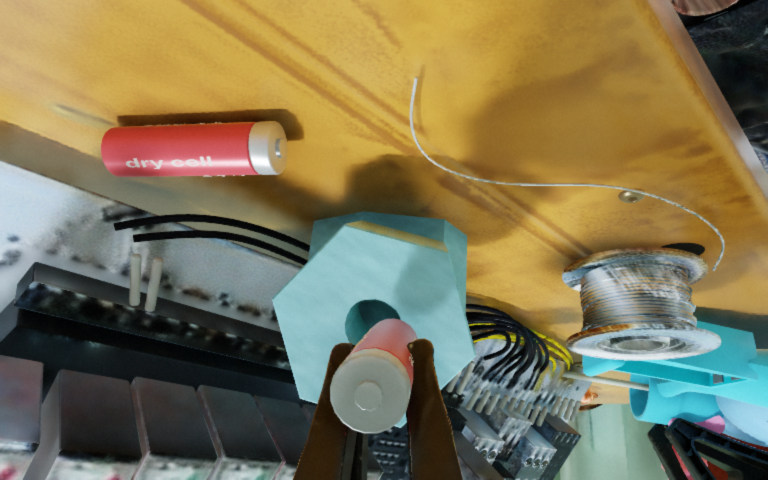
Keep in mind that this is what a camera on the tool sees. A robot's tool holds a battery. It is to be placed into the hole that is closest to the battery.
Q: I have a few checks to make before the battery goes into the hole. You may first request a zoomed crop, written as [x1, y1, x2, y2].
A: [260, 250, 490, 480]
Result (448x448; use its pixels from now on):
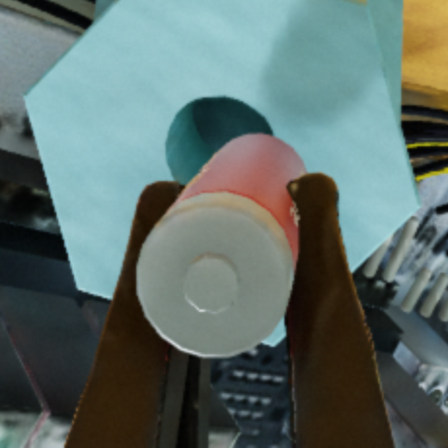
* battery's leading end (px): [258, 183]
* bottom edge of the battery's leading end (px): [257, 235]
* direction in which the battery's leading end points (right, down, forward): [0.10, 0.02, 0.99]
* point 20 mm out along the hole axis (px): [203, 186]
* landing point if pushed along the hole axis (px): [260, 173]
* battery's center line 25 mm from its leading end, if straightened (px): [244, 239]
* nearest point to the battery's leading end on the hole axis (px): [215, 159]

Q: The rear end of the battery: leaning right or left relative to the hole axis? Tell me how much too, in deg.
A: 1 degree left

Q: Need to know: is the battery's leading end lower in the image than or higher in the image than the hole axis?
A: lower

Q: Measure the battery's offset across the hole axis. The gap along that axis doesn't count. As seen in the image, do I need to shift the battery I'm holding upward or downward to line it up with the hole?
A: upward
